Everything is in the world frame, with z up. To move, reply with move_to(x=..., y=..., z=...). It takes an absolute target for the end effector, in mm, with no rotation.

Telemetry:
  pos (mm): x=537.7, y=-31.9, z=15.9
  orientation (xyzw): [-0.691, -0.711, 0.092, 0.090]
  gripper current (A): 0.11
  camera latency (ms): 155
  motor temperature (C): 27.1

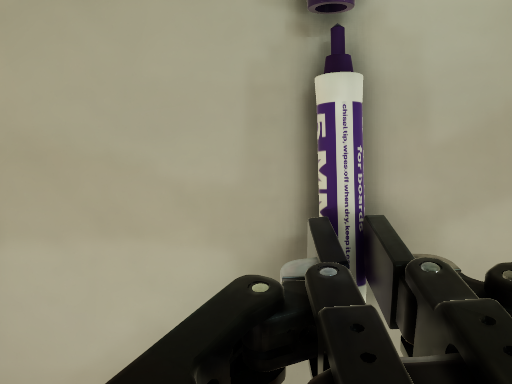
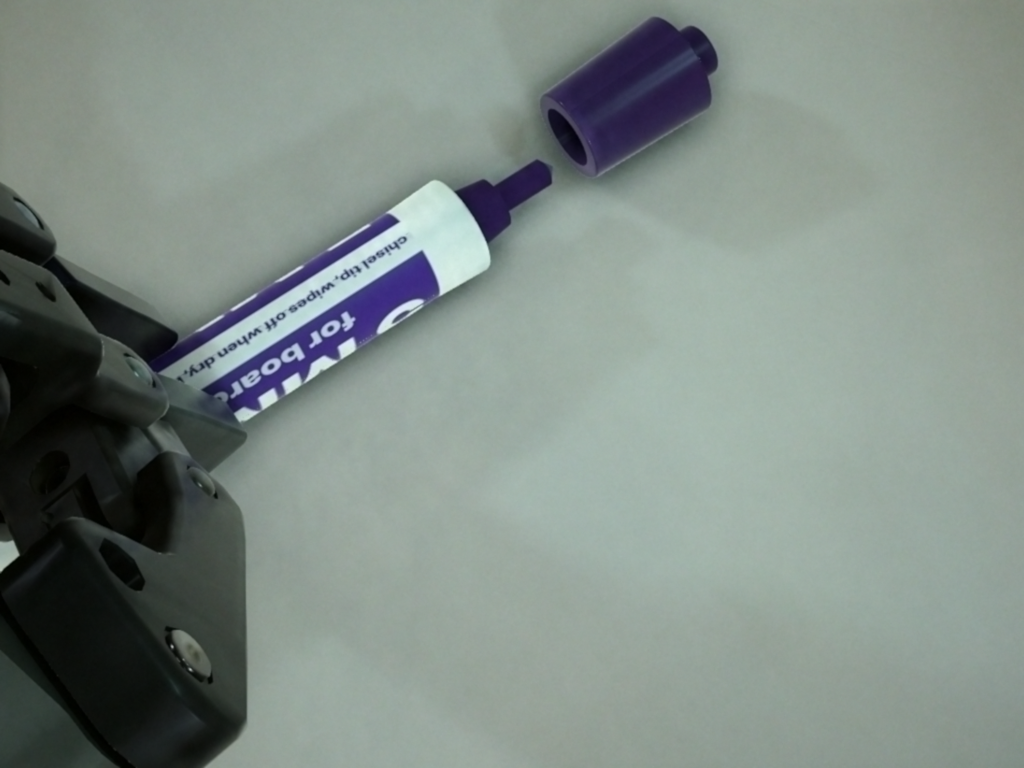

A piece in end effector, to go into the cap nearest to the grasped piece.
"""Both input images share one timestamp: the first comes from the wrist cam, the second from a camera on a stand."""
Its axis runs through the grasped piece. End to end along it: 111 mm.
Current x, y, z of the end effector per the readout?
x=537.7, y=-31.9, z=15.9

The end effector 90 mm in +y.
move_to(x=537.7, y=58.1, z=15.9)
